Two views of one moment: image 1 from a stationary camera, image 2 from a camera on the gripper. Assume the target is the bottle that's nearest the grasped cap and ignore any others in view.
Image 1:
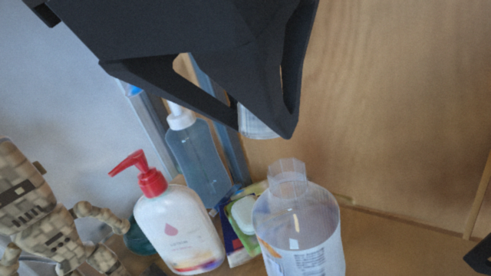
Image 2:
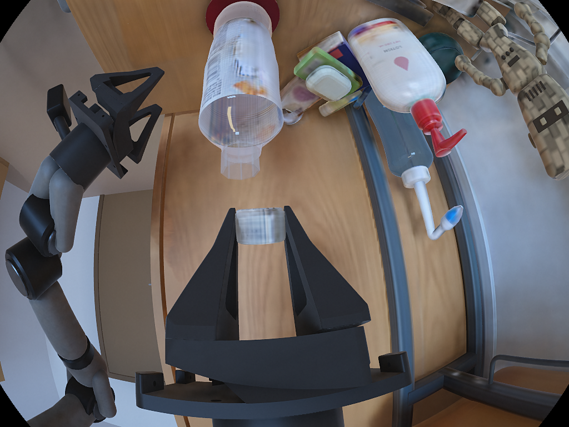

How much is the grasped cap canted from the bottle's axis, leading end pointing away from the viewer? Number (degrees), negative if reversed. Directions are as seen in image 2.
-16

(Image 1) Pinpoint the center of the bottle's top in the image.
[285, 169]

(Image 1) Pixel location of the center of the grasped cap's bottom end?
[264, 132]

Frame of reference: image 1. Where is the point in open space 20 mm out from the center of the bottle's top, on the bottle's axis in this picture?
[280, 141]

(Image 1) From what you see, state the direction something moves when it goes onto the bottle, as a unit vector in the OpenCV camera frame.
[0.24, 0.83, 0.50]

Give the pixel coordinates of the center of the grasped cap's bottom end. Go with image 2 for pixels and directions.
[259, 208]

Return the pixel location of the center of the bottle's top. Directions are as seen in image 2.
[240, 171]

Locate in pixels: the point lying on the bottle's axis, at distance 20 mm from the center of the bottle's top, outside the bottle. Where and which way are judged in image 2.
[241, 202]

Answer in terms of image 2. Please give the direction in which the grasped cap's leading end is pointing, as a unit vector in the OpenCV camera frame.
[-0.05, -1.00, 0.00]

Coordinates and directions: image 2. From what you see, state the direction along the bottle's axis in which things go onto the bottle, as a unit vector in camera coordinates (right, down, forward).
[-0.10, -0.95, 0.28]

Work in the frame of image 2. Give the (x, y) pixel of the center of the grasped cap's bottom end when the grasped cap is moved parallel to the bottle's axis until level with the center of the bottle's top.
[256, 171]

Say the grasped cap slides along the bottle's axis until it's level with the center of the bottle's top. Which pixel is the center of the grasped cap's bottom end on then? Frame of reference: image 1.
[271, 164]
